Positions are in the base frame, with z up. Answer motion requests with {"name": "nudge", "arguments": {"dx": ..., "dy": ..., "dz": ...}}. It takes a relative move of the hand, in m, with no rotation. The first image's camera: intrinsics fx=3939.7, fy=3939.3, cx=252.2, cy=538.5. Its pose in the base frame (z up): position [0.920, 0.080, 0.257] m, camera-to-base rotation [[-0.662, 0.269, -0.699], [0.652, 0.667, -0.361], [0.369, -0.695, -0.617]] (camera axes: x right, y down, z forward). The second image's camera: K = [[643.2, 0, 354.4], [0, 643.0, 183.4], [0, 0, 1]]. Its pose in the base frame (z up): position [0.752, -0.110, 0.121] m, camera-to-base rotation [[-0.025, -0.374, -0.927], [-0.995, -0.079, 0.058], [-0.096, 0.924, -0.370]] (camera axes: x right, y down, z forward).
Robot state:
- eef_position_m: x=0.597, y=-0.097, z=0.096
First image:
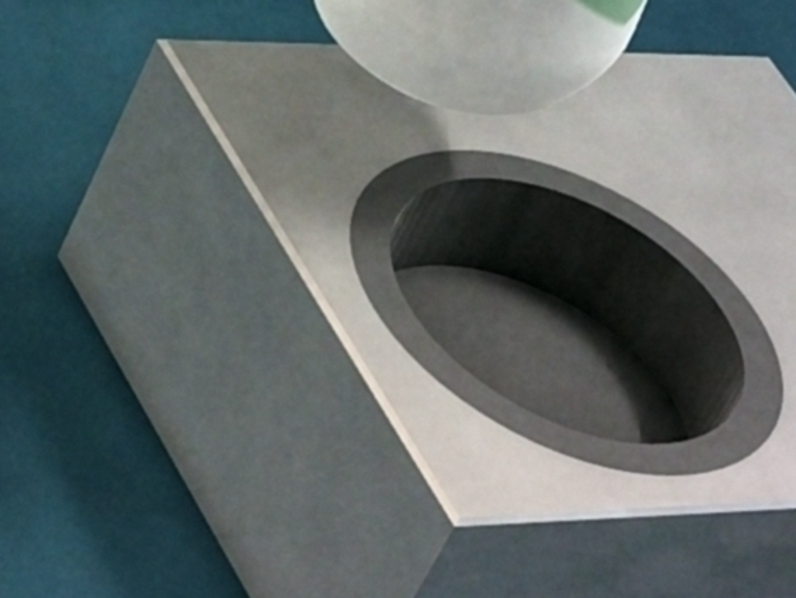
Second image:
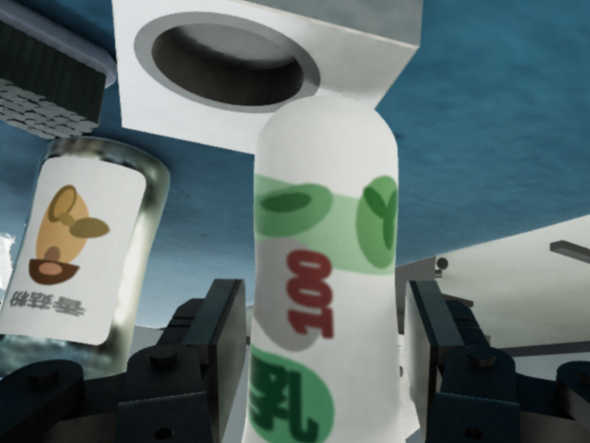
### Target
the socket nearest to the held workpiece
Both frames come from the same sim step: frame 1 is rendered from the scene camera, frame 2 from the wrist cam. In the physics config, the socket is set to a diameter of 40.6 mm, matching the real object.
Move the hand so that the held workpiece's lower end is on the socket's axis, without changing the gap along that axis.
{"name": "nudge", "arguments": {"dx": 0.000, "dy": 0.028, "dz": 0.000}}
